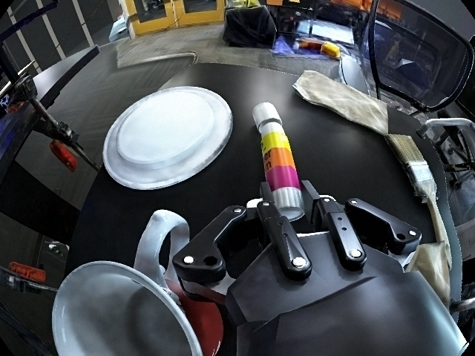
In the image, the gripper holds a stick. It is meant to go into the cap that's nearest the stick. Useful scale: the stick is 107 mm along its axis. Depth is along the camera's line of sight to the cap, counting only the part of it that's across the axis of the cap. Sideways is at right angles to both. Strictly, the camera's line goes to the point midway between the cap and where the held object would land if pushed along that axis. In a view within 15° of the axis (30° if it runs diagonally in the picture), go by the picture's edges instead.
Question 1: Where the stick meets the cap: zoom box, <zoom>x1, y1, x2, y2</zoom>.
<zoom>220, 100, 320, 200</zoom>
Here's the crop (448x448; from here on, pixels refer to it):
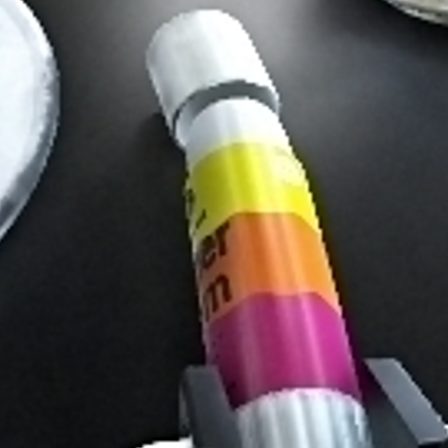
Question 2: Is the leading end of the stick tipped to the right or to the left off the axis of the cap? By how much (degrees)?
7° right
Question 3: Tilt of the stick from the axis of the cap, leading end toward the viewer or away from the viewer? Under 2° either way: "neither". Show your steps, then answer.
If it were straight, the stick would be seen about 49° from end-on
It's seen about 40° from end-on
Its rear end leans 49 - 40 = 9° toward the viewer, so its leading end points away from the viewer
Final answer: Away
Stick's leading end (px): x=233, y=133
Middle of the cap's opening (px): x=226, y=119
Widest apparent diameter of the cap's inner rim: 104 px
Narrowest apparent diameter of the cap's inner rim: 70 px
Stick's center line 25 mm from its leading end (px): x=248, y=200
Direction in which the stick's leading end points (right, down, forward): [-0.01, -0.80, 0.60]
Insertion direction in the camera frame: [-0.19, -0.84, 0.51]
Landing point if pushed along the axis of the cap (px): x=224, y=112
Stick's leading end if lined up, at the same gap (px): x=235, y=141
